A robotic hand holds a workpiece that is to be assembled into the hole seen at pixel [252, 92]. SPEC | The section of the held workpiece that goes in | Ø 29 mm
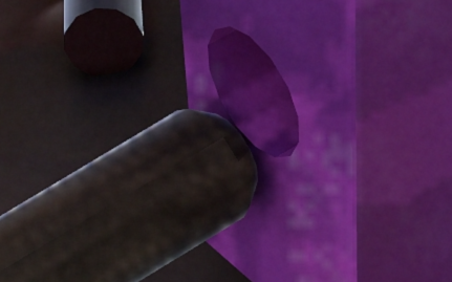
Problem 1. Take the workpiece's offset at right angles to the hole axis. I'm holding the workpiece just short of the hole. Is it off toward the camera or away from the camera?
It's off away from the camera.
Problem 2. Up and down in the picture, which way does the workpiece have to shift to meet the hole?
Up
